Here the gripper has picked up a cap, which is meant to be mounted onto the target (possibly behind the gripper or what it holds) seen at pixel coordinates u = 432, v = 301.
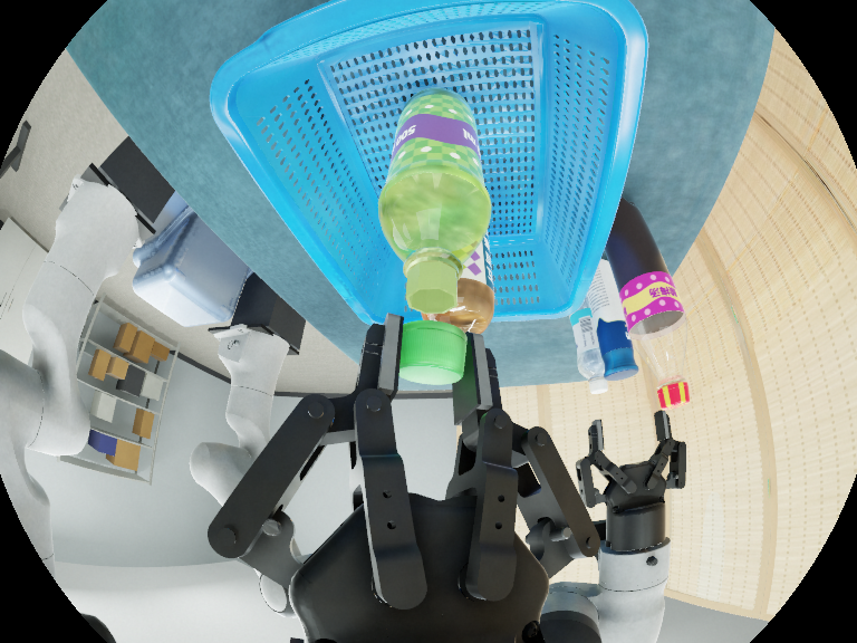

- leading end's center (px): [432, 335]
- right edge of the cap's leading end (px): [466, 338]
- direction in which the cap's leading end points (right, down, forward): [0.10, -0.89, 0.45]
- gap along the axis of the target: 18.6 mm
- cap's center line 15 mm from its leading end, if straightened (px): [430, 368]
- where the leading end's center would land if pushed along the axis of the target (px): [433, 299]
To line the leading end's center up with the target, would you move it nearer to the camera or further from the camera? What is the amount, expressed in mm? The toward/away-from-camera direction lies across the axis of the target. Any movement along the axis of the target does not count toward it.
further, 1.8 mm
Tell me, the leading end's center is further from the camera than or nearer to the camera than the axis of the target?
nearer
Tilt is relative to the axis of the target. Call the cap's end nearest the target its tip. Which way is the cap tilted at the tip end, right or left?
Right
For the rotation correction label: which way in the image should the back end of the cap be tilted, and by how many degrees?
Right, 3°
